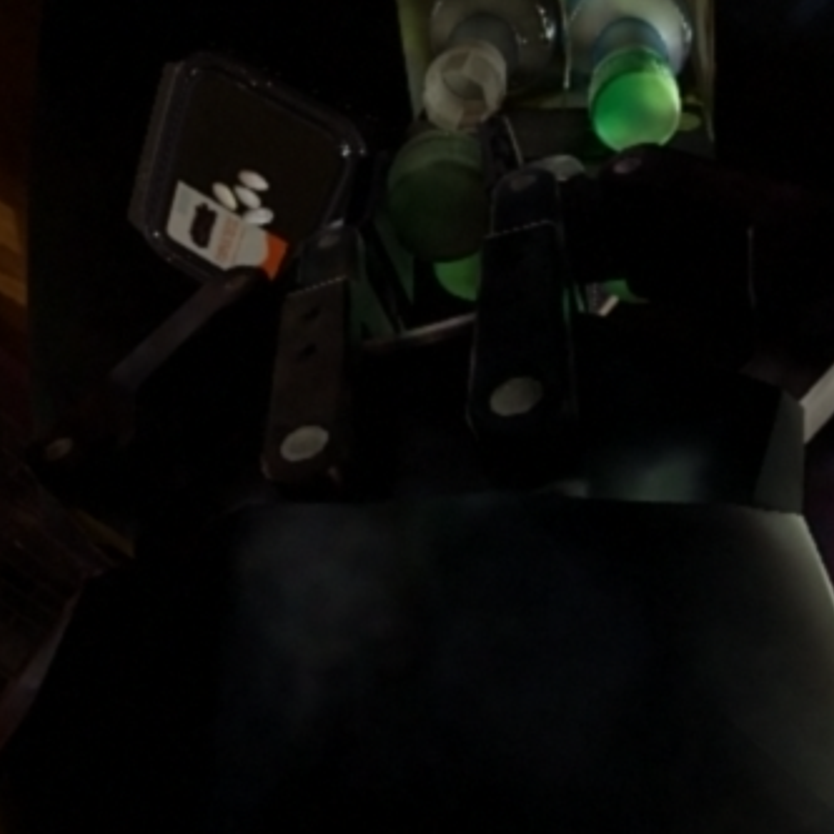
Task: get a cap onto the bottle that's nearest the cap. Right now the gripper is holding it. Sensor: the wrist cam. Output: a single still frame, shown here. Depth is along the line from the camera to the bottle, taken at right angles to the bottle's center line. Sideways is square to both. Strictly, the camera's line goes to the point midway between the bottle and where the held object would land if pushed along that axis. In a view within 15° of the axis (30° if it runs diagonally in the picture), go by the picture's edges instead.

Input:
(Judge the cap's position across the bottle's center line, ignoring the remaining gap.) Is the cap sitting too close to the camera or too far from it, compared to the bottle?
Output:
Too far
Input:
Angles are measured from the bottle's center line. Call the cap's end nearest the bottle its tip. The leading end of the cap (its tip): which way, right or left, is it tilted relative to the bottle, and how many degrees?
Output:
Left, 9°
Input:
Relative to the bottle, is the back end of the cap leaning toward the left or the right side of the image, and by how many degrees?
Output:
Toward the right side, 9 degrees
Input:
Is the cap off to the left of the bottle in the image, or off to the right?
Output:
It's off to the right.
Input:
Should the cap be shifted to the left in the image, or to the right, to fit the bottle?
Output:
It should be shifted to the left.
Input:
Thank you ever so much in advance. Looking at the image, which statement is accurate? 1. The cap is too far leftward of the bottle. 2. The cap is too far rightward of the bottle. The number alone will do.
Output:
2
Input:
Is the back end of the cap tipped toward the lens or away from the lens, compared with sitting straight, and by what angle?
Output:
Toward the lens, 10°
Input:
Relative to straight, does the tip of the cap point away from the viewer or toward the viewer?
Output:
away
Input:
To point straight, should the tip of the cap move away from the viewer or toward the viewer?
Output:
toward
